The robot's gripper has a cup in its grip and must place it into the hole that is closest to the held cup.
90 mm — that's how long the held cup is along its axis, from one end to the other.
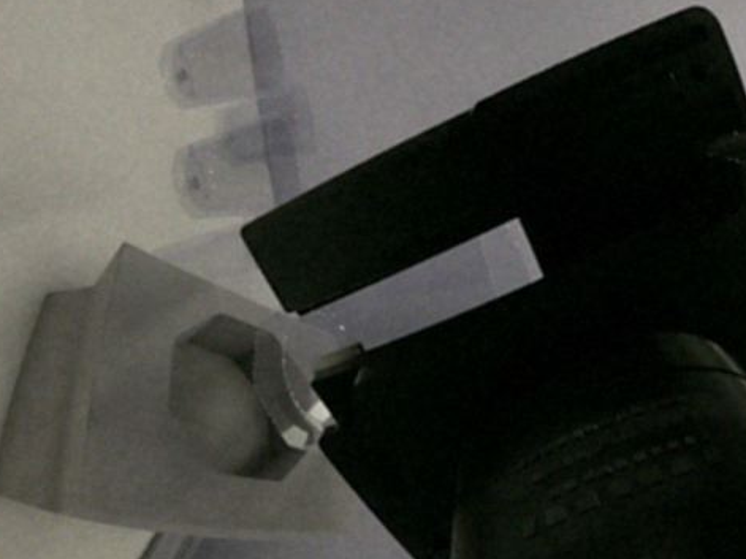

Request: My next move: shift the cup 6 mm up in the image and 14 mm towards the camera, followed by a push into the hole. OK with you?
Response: Not yet. Tilt the cup's back end 10 deg up in the image and 3 deg towards the camera, pivoting on its leading end. Then make that move, and slide it straight in.

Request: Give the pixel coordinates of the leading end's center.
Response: (309, 377)

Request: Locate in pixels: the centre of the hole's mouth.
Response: (247, 395)

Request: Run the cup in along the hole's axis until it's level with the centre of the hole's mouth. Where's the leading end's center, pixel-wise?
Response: (275, 395)
